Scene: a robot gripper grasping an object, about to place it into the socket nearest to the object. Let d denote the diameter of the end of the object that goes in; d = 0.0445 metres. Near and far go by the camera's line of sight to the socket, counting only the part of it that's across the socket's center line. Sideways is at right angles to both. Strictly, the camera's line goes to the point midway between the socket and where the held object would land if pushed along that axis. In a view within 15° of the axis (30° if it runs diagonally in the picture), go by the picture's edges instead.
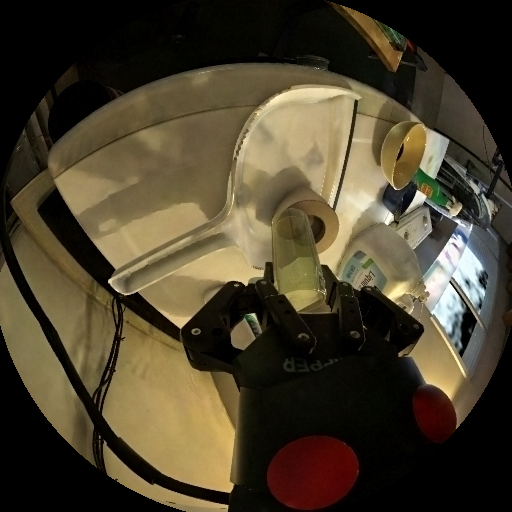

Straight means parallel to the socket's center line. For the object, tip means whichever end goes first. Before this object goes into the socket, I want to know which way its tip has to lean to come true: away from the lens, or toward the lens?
Away from the lens
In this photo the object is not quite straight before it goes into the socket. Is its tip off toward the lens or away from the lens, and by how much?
Toward the lens, 9°
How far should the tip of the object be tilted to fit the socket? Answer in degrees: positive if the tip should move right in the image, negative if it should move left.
-5°
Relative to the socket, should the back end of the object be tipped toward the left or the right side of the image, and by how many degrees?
Toward the right side, 5 degrees
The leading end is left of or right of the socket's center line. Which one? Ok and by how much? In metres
Left, 0.0175 m
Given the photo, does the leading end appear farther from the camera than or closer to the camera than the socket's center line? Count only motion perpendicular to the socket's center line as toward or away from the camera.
Closer
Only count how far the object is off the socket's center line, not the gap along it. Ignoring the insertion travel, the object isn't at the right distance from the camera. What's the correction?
Move it farther from the camera.
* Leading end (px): (290, 223)
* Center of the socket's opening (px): (308, 231)
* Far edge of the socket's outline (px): (312, 245)
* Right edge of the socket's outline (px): (325, 225)
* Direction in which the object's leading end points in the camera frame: [0.04, -0.74, 0.67]
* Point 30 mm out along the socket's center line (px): (313, 245)
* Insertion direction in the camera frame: [0.03, -0.61, 0.79]
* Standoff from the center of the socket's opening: 0.0048 m
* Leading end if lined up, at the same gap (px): (308, 233)
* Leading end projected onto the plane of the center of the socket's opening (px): (289, 221)
